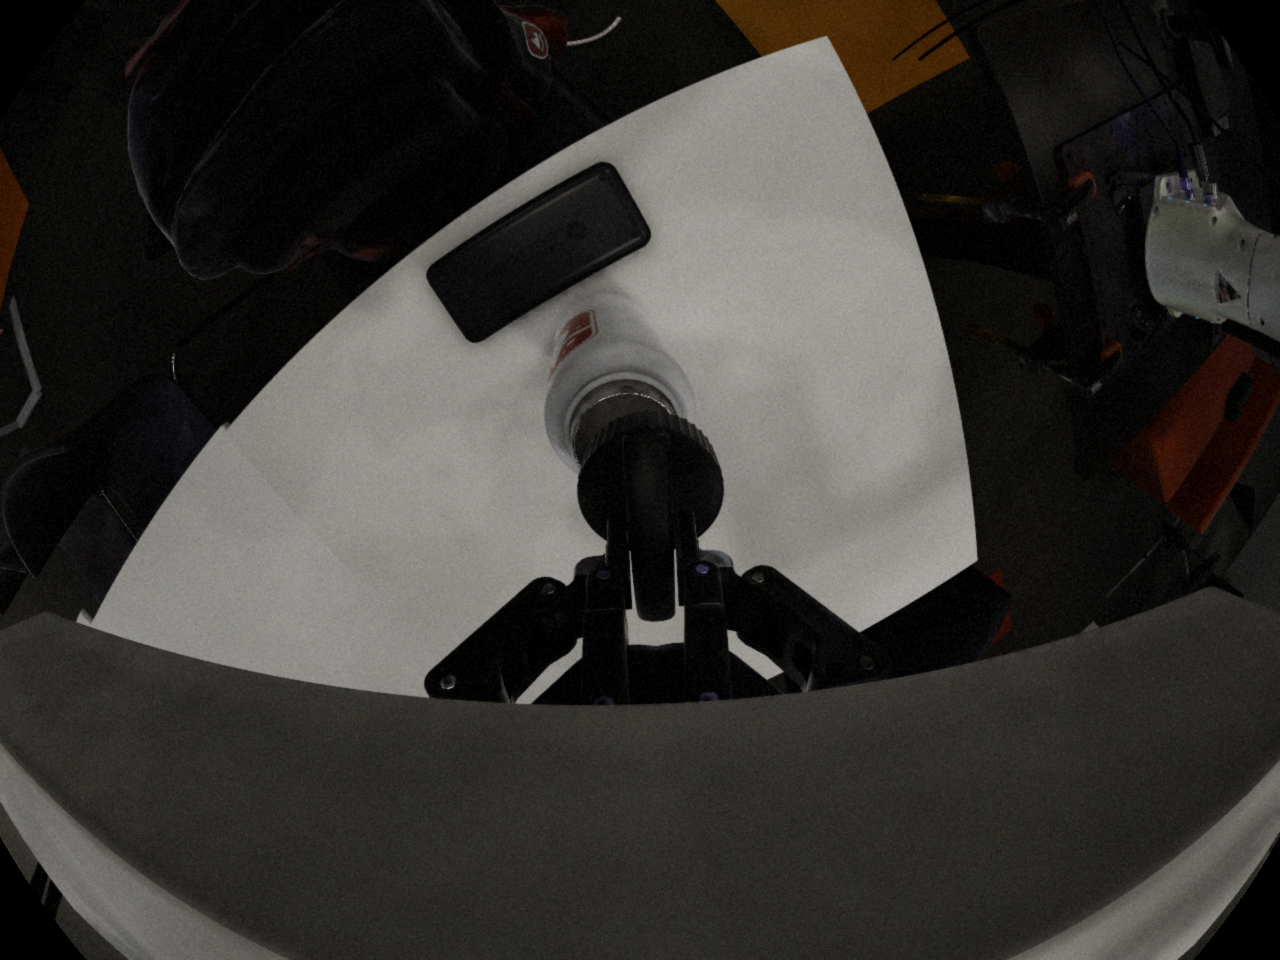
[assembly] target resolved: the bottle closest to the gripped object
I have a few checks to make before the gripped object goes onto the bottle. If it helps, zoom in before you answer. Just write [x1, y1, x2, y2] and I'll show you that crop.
[490, 320, 780, 610]
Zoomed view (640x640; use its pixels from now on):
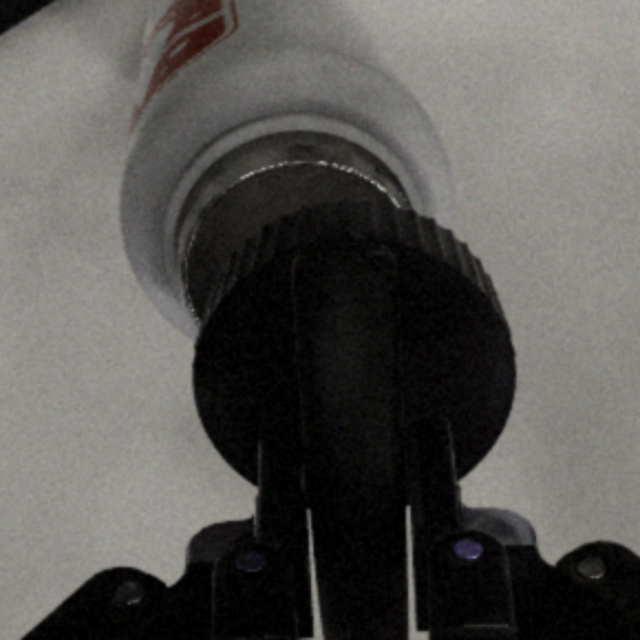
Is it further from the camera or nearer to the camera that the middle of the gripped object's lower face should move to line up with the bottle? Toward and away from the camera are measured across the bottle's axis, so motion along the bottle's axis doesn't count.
Nearer
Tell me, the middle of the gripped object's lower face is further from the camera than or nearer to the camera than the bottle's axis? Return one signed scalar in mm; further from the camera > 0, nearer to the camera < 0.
+9.8
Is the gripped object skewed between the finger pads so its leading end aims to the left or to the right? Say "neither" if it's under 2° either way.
neither
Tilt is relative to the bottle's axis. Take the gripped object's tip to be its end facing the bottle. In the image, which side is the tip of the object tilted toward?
Right
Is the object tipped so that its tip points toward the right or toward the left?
Its tip points toward the right.
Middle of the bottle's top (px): (301, 273)
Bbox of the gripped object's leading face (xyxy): [205, 198, 502, 456]
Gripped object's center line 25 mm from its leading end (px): (354, 396)
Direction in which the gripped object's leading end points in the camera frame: [0.00, -0.51, 0.86]
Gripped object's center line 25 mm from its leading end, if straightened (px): (369, 394)
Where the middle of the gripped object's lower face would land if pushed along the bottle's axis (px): (343, 300)
